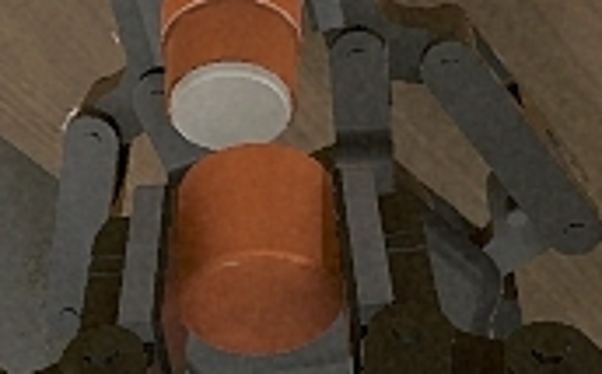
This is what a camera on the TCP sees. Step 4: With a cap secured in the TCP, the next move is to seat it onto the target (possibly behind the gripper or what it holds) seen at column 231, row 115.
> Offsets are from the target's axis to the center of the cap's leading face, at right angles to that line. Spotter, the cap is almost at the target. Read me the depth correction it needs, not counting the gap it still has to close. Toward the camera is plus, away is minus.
-2 mm
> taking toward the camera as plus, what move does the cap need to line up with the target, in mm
-2 mm
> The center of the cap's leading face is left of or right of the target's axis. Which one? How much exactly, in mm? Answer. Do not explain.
right, 4 mm
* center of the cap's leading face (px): (256, 197)
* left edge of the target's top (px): (170, 116)
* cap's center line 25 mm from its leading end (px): (260, 312)
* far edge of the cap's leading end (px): (256, 248)
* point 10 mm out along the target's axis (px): (232, 156)
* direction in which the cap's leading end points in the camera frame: [0.00, -0.78, 0.63]
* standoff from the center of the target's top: 21 mm
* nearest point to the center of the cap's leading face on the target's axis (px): (232, 205)
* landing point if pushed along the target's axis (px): (254, 107)
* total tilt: 4°
